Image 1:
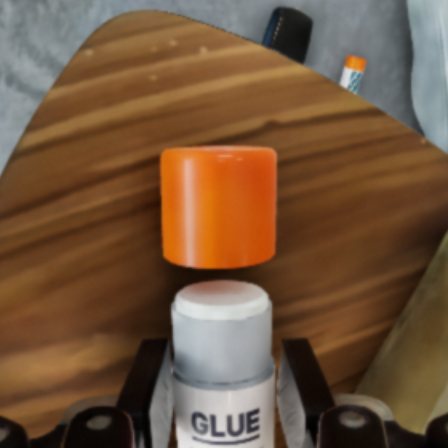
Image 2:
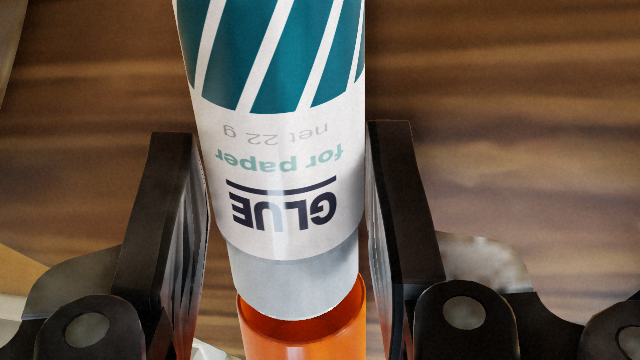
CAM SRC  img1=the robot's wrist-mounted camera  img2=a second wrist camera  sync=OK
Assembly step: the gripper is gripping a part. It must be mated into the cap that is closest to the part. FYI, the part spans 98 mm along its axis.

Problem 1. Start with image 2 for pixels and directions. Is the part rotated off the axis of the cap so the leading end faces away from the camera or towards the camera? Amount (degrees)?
away, 3°
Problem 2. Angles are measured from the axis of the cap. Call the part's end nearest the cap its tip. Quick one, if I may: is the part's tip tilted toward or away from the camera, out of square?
Away
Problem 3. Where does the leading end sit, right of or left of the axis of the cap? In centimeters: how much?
left, 0.1 cm
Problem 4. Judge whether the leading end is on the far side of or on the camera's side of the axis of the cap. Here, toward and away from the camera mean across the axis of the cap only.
camera's side
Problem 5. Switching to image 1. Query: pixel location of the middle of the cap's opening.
(219, 252)
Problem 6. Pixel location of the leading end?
(221, 291)
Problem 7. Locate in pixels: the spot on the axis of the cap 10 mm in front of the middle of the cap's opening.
(220, 291)
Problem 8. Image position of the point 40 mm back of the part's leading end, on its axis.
(225, 431)
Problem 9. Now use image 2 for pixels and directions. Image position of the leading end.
(296, 277)
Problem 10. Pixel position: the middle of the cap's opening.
(300, 292)
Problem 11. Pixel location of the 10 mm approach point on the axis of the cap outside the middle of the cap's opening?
(297, 258)
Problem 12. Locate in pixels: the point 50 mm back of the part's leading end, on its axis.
(274, 55)
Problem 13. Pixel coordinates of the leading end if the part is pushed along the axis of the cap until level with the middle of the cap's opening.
(299, 306)
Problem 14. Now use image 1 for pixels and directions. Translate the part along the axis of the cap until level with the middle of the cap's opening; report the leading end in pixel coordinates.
(220, 256)
